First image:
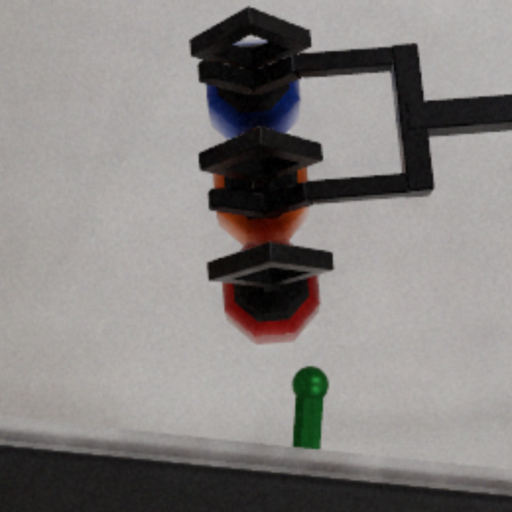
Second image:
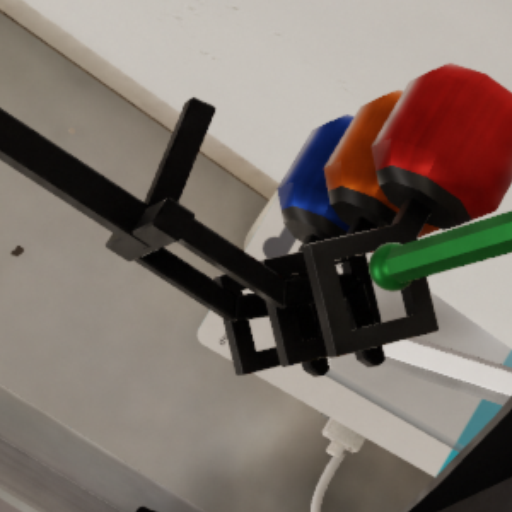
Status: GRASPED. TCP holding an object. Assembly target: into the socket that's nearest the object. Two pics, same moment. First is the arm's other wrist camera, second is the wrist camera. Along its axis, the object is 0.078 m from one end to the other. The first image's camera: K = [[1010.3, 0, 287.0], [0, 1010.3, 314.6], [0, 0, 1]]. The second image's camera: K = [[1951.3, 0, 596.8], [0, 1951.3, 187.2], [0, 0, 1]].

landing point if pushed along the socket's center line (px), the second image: [286, 297]
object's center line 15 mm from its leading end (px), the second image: [459, 247]
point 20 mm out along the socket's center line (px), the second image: [384, 285]
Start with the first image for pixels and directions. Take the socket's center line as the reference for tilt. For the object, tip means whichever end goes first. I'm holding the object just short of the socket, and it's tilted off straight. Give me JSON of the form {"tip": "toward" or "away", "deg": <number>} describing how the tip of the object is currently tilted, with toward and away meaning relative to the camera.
{"tip": "toward", "deg": 10}
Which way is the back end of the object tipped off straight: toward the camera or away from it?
The back end is tipped away from the camera.
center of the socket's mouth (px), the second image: [325, 300]
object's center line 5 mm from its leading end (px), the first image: [309, 400]
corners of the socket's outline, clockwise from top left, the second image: [287, 274], [349, 261], [363, 326], [302, 340]
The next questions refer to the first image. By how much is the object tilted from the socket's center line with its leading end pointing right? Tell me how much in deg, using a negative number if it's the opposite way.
9
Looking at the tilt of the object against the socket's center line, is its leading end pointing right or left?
right
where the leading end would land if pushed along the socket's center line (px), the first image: [292, 158]
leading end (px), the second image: [379, 270]
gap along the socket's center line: 32 mm
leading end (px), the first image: [311, 366]
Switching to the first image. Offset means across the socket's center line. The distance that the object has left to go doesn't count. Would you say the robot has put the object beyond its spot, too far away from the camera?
No
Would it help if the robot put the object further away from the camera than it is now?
Yes
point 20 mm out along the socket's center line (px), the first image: [273, 293]
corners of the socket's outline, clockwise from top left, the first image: [222, 168], [261, 153], [300, 162], [261, 177]
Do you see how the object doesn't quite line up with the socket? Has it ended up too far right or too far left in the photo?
It's ended up too far right.
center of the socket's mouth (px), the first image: [261, 165]
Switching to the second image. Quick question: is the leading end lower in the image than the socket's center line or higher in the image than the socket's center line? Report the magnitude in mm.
2 mm higher
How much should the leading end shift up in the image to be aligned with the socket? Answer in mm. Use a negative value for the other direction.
-2
